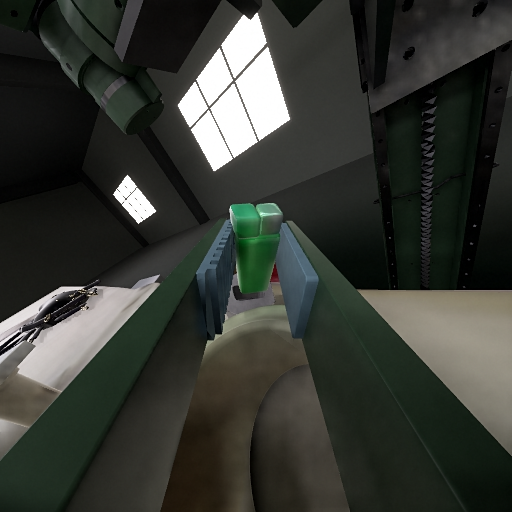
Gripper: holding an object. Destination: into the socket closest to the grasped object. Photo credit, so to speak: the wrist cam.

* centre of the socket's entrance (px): [248, 291]
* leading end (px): [252, 287]
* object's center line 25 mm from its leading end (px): [254, 272]
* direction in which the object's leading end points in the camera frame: [-0.06, 0.56, 0.83]
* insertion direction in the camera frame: [-0.04, 0.56, 0.83]
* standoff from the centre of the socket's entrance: 3.6 mm
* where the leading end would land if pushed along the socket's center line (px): [252, 289]
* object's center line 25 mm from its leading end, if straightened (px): [253, 272]

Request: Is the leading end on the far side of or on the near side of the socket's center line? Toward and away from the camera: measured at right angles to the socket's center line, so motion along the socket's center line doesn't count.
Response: far side

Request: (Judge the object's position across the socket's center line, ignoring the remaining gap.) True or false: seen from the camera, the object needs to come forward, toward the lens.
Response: True

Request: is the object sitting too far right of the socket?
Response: yes

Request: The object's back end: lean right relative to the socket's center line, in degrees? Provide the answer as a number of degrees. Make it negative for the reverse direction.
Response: 1

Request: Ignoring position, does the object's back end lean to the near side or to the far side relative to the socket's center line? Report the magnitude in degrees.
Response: 0°
